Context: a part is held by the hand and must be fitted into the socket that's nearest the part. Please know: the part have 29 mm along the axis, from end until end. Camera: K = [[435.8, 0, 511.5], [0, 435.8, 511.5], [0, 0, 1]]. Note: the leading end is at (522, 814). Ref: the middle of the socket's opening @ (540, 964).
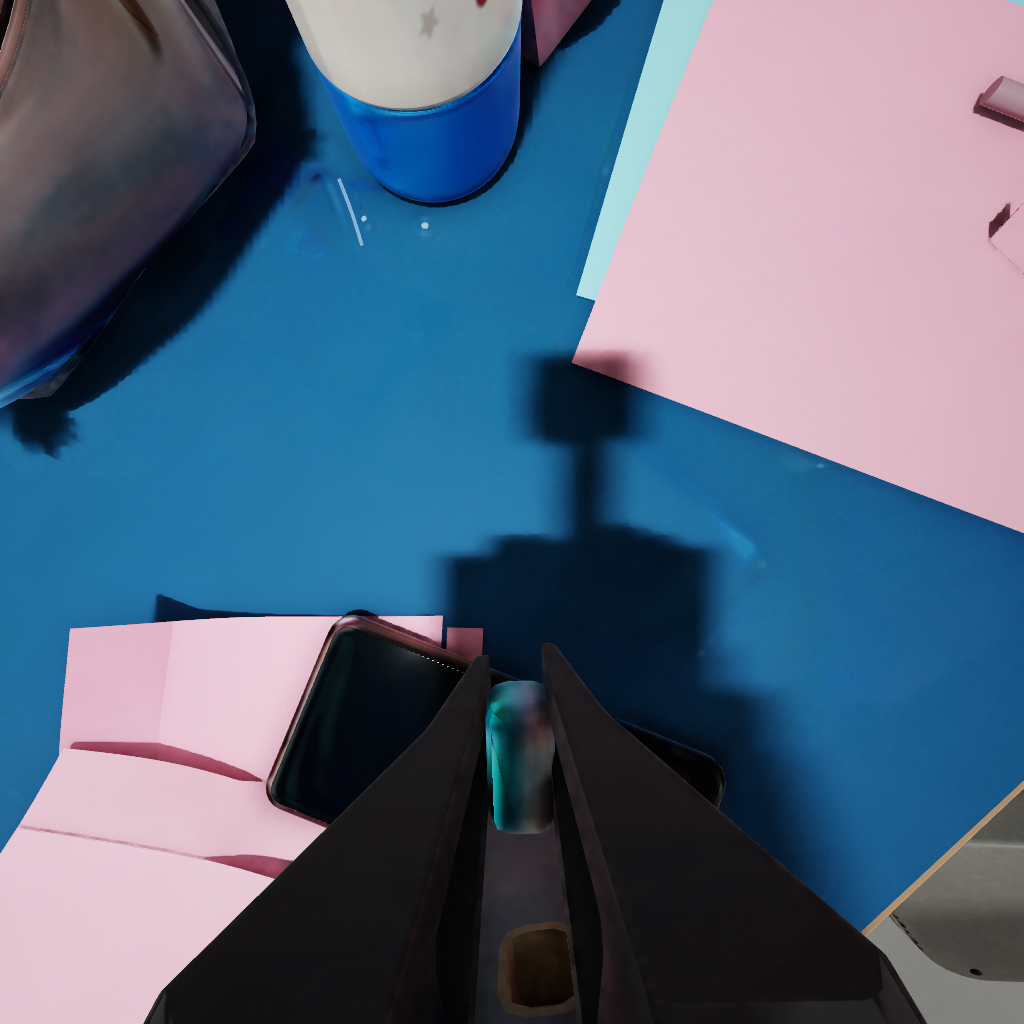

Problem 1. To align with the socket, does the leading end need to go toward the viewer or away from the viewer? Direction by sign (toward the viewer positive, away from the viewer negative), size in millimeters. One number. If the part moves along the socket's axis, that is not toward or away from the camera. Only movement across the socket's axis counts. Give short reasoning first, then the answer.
Leading end at (522, 814), socket at (540, 964)
Gap along the axis ≈ 32.0 mm
Pushed straight in, it lands at (541, 965)
Its miss has a component of 0.5 px toward the viewer
Scale that way ≈ 4.6 px/mm
Offset = 0.5 / 4.6 = 0.1 mm
Answer: -0.1

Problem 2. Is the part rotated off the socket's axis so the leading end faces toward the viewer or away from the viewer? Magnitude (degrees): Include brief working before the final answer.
Leading end at (522, 814)
20 mm back along its center line: (520, 727)
If it were straight, that would be at (511, 722)
The difference has a component of 5.2 px toward the viewer
At about 2.04 px/mm, that's 5.2 / 2.04 = 2.5 mm
Its back end leans asin(2.5 / 20) = 7° that way, so its leading end points away from the viewer
Answer: away, 7 degrees
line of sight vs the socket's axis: 46 degrees
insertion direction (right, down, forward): [0.13, 0.99, -0.04]
